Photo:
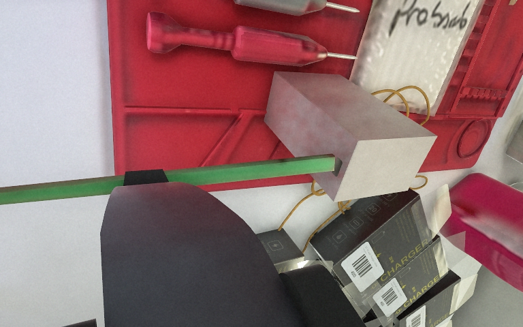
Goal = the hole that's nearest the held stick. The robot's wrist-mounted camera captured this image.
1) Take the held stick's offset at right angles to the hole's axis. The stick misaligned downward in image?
No
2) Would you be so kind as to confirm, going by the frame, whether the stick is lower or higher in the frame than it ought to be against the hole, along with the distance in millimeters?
Higher, 2 mm
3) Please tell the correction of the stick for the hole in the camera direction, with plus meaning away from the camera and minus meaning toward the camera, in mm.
+5 mm
